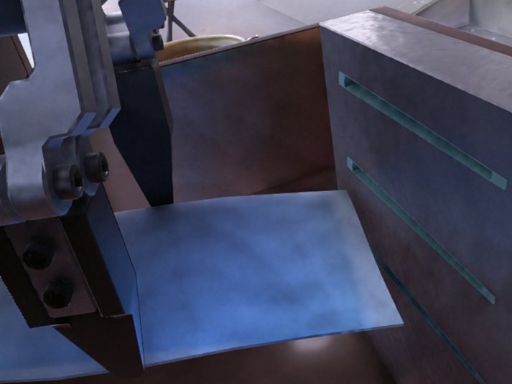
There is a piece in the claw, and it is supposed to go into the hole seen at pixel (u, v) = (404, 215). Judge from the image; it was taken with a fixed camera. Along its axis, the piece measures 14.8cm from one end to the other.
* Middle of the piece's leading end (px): (371, 244)
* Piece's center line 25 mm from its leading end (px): (297, 253)
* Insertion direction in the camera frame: [0.93, -0.30, 0.20]
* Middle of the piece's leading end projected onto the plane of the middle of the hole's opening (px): (396, 235)
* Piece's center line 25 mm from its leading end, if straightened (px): (302, 269)
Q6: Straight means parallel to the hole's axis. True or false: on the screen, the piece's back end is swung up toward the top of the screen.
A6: True
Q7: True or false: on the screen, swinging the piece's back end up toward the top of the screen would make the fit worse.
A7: True
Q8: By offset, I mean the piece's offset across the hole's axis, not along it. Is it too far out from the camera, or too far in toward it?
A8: Too far out from the camera, 12 mm.
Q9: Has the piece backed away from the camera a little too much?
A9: Yes
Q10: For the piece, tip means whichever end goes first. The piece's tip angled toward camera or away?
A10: toward
